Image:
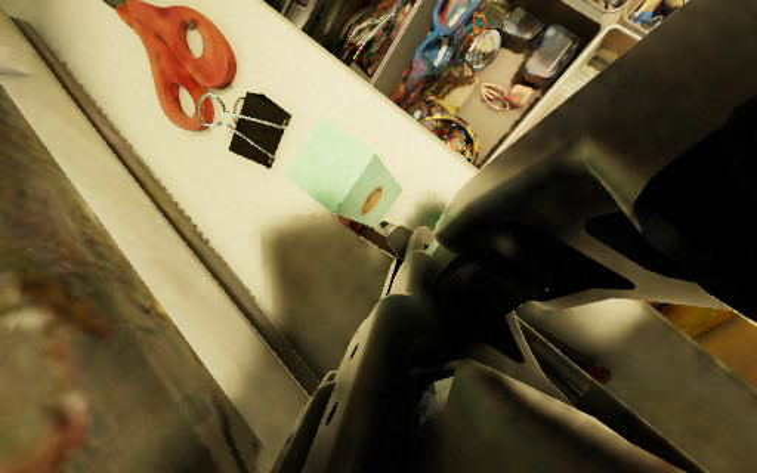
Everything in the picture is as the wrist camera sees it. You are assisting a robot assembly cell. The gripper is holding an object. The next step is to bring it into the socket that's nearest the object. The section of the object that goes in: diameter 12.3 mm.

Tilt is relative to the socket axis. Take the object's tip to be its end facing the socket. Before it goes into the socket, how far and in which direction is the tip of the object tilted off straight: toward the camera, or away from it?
10° away from the camera

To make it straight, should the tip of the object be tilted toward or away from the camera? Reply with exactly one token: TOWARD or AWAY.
TOWARD

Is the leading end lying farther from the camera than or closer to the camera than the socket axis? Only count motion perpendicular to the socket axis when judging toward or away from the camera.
Closer

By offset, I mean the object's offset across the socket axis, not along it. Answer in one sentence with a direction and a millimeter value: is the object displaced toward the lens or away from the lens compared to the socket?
It is displaced 4.8 mm toward the lens.

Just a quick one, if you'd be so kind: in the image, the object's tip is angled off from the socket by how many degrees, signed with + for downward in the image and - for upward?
-4°

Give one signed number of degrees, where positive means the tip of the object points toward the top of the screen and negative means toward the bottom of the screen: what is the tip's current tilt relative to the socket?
4

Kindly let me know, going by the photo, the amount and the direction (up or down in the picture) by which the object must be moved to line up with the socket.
Up, 5.4 mm

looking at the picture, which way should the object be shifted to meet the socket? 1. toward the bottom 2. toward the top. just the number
2

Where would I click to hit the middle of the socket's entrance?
[372, 200]

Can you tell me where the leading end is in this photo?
[381, 222]

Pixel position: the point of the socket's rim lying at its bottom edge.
[363, 212]

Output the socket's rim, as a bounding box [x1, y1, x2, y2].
[362, 187, 381, 213]

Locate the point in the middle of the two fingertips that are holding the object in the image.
[428, 258]

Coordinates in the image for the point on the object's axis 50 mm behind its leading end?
[478, 306]

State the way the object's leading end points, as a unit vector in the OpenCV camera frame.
[-0.68, -0.61, 0.40]

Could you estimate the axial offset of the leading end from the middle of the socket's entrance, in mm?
10.9 mm

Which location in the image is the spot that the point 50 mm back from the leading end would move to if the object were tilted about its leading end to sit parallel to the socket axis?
[484, 296]

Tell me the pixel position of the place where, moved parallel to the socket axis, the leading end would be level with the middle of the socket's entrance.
[362, 208]
